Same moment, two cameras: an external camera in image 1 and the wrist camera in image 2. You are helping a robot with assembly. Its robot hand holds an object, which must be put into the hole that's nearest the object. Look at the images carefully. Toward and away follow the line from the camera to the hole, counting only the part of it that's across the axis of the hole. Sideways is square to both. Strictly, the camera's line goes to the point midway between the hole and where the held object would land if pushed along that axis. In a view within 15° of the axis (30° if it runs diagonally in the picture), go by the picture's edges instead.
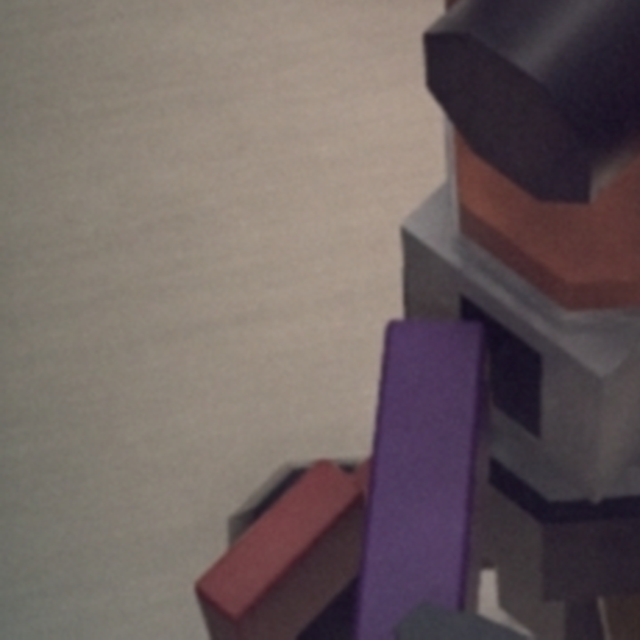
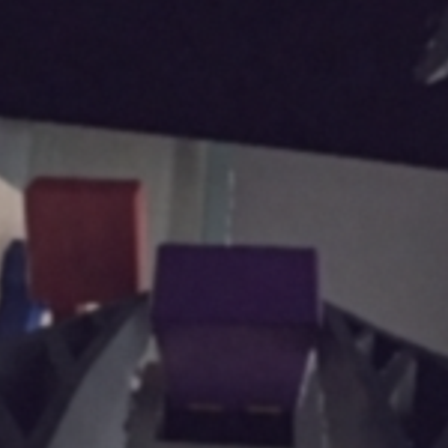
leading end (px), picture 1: [441, 364]
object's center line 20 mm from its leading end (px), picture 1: [428, 512]
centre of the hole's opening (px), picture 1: [501, 370]
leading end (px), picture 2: [236, 379]
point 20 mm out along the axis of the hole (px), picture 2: [227, 326]
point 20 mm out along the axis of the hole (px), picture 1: [391, 483]
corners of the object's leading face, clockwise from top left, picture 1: [385, 314], [486, 317], [494, 411], [400, 408]
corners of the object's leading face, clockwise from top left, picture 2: [175, 345], [298, 349], [299, 414], [171, 410]
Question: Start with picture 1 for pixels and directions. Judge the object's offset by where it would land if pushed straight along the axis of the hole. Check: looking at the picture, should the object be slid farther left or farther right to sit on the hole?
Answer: Farther right
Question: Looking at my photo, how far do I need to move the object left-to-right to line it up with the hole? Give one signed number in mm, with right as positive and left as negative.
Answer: +5.7 mm
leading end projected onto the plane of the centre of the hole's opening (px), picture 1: [467, 339]
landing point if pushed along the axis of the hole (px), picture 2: [235, 399]
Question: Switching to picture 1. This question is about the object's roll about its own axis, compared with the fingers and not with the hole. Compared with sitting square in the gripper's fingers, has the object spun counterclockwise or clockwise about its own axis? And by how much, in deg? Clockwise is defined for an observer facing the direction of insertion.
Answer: 1° counterclockwise
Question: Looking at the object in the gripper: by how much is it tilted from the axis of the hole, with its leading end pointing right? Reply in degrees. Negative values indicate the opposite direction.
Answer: -34
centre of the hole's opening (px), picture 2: [226, 419]
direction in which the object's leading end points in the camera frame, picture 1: [0.02, -0.84, 0.54]
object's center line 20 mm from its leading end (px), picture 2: [236, 346]
